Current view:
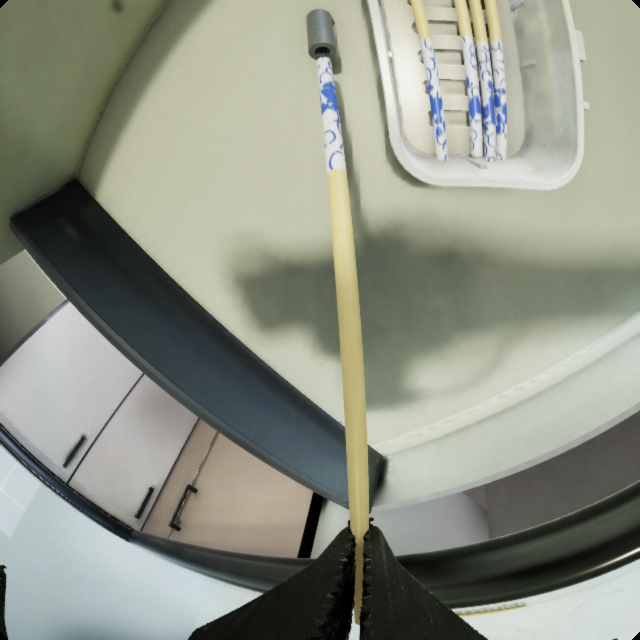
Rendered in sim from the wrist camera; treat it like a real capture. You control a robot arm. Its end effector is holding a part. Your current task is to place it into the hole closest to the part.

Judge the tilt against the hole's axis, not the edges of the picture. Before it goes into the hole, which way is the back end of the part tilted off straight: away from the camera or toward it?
The back end is tilted 9° toward the camera.
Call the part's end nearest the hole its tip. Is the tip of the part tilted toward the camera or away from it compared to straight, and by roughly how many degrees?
Away from the camera, 9°
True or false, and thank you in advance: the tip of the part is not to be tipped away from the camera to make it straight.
True
